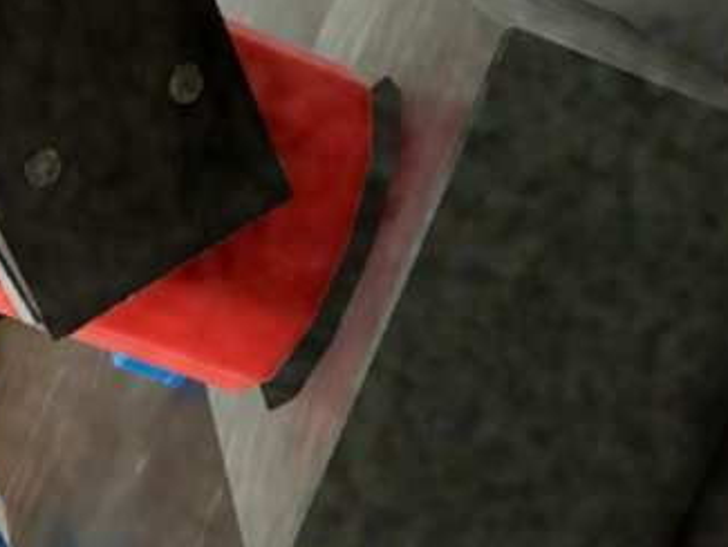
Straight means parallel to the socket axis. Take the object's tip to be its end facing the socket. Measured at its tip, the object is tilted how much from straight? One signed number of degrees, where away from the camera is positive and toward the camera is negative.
+4°
